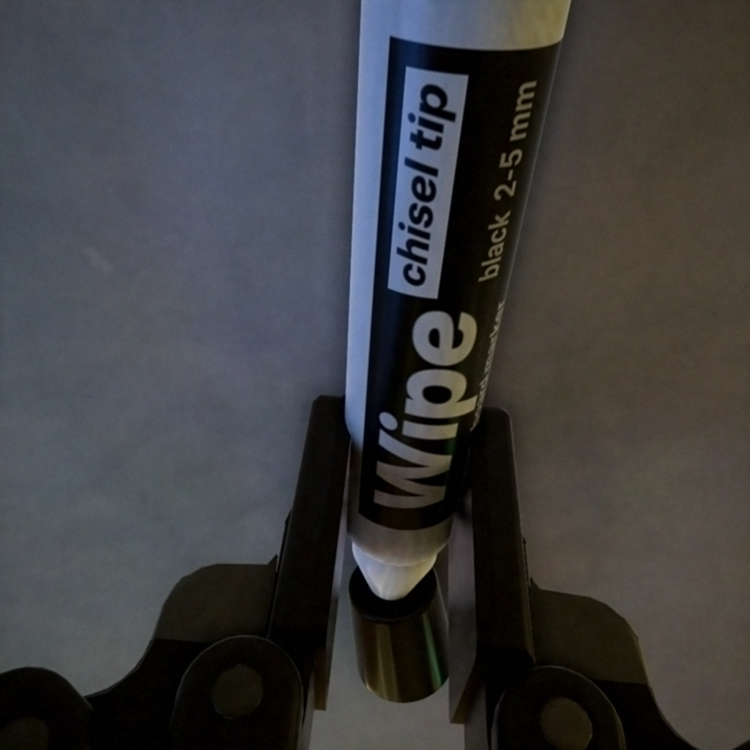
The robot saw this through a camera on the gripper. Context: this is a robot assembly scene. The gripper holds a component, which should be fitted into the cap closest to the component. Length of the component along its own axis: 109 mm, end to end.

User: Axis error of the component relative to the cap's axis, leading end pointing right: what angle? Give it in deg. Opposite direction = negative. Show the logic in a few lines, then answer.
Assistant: Leading end at x=390, y=580
50 mm back along its center line: x=418, y=360
If it were straight, that would be at x=348, y=341
The difference has a component of 63.8 px right
At about 7.46 px/mm, that's 63.8 / 7.46 = 8.6 mm
Its rear end leans asin(8.6 / 50) = 10° that way, so its leading end points left
Answer: -10
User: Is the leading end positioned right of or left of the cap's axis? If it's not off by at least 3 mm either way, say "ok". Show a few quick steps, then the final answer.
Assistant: Leading end at x=390, y=580, cap at x=392, y=583
Gap along the axis ≈ 1.8 mm
Pushed straight in, it lands at x=391, y=586
Its miss has a component of 1.4 px left
Scale that way ≈ 5.53 px/mm
Offset = 1.4 / 5.53 = 0.3 mm
Answer: ok
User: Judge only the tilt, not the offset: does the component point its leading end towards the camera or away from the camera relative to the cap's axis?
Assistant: Away
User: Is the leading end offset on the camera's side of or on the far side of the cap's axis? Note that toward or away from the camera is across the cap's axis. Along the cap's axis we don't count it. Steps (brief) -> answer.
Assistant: Leading end at x=390, y=580, cap at x=392, y=583
Gap along the axis ≈ 1.8 mm
Pushed straight in, it lands at x=391, y=586
Its miss has a component of 3.1 px towards the camera
Scale that way ≈ 4.51 px/mm
Offset = 3.1 / 4.51 = 0.7 mm
Answer: Camera's side
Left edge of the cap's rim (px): x=352, y=590
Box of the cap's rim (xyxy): [352, 551, 432, 618]
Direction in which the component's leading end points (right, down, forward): [-0.06, 0.77, 0.63]
